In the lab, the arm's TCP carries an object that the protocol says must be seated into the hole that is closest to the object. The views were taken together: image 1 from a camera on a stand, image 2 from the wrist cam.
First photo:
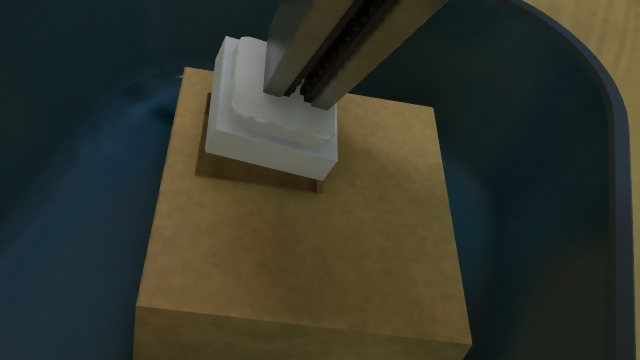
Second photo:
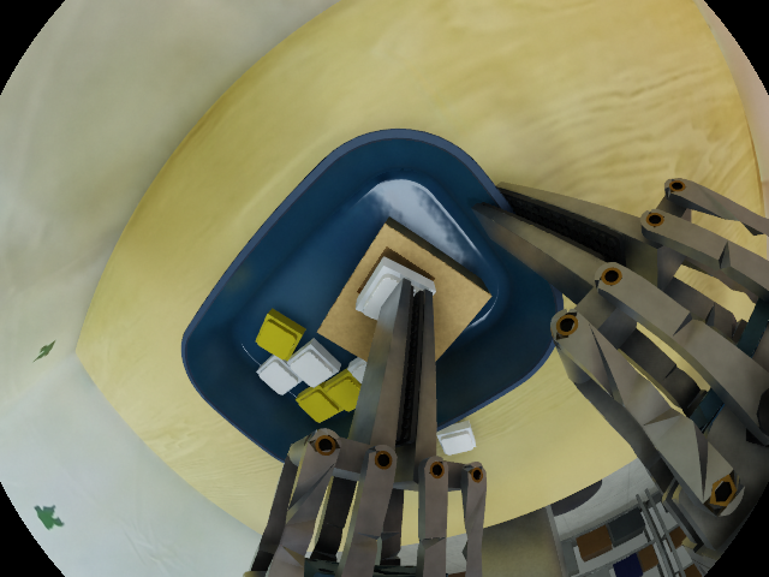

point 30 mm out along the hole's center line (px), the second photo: (391,307)
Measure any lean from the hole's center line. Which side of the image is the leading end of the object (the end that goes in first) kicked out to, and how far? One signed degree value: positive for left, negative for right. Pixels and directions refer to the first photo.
12°
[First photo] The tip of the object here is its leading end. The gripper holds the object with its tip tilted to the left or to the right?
The tip is tilted to the left.
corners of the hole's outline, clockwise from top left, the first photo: (207,92), (322,110), (323,194), (194,175)
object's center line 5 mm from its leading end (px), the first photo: (274,107)
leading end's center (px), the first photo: (267,119)
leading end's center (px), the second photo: (394,290)
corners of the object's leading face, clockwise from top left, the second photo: (383,256), (433,281), (403,319), (356,298)
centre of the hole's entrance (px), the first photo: (262,140)
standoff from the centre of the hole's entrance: 7.8 mm
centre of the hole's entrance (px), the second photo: (395,285)
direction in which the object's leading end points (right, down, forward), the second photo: [0.01, -0.57, 0.82]
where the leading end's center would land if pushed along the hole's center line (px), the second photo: (395,285)
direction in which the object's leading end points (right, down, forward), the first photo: [-0.39, 0.53, 0.75]
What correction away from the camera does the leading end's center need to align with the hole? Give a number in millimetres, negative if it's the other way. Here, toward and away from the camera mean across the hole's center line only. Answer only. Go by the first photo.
0.0
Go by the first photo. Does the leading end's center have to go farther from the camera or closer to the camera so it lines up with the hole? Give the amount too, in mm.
0.0 mm
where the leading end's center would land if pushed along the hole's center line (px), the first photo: (263,140)
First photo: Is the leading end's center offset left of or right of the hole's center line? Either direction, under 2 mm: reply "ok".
ok
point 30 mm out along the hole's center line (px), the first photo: (281,50)
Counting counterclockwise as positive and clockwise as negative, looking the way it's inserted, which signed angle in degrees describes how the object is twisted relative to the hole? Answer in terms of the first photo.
2°
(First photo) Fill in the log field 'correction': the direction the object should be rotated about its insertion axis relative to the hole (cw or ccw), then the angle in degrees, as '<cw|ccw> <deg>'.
cw 2
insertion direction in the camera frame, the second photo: [0.10, -0.36, 0.93]
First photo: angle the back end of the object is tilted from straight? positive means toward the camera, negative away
+7°
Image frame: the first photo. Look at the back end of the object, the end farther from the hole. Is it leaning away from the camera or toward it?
Toward it
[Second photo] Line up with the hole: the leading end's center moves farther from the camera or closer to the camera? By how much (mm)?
0.1 mm closer
